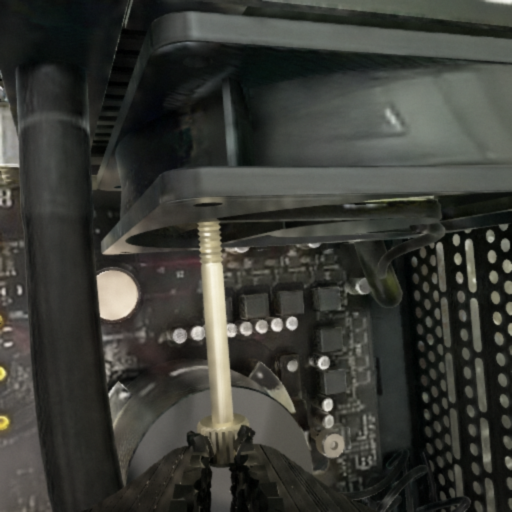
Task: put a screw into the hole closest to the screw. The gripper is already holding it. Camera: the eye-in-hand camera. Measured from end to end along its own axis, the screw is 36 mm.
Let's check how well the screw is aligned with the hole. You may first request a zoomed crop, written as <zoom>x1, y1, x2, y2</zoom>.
<zoom>60, 180, 320, 440</zoom>
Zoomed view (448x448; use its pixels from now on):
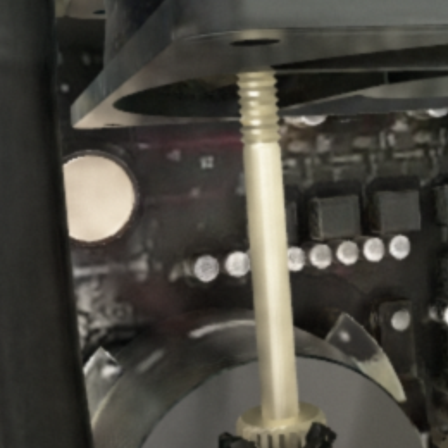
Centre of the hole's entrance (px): [254, 42]
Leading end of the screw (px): [255, 66]
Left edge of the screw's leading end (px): [235, 68]
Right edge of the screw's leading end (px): [276, 65]
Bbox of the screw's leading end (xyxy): [235, 65, 275, 68]
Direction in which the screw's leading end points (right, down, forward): [-0.07, -1.00, -0.04]
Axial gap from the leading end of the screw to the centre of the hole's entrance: 2 mm
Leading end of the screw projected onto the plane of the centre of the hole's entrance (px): [253, 44]
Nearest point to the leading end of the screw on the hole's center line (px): [256, 65]
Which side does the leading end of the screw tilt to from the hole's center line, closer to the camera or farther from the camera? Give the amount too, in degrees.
3.3 degrees closer
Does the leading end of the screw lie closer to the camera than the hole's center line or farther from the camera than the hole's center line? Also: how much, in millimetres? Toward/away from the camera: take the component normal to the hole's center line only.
2 mm farther
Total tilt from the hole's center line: 3.3 degrees
